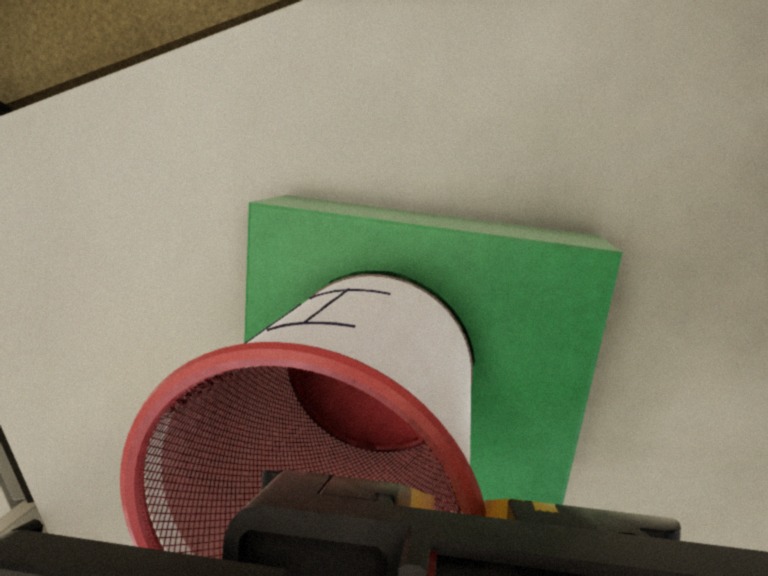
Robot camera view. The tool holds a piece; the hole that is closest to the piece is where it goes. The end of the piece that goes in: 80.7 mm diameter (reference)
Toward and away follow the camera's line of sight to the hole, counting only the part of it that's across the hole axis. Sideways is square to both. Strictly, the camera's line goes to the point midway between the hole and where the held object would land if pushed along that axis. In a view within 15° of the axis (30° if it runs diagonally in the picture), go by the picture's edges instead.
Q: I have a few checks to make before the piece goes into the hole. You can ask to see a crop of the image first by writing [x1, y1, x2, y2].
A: [270, 200, 610, 540]
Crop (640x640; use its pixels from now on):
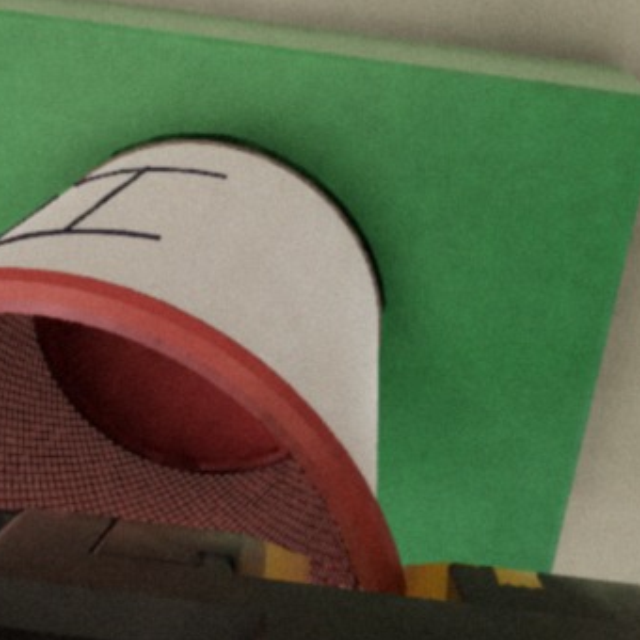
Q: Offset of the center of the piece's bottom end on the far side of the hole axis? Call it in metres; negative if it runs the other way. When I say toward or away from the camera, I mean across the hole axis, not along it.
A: -0.0041
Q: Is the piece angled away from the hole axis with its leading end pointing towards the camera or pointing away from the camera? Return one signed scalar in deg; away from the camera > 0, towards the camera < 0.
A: 0
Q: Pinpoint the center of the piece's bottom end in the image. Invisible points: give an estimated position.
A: (200, 312)
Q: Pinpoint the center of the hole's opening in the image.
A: (203, 308)
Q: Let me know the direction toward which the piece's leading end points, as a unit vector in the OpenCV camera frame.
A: [0.20, -0.25, 0.95]
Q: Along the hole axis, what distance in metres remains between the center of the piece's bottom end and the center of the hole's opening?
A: 0.0105 m
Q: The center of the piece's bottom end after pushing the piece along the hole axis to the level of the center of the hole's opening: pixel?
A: (209, 294)
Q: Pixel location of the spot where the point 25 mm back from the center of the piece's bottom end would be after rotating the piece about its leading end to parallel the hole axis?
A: (174, 361)
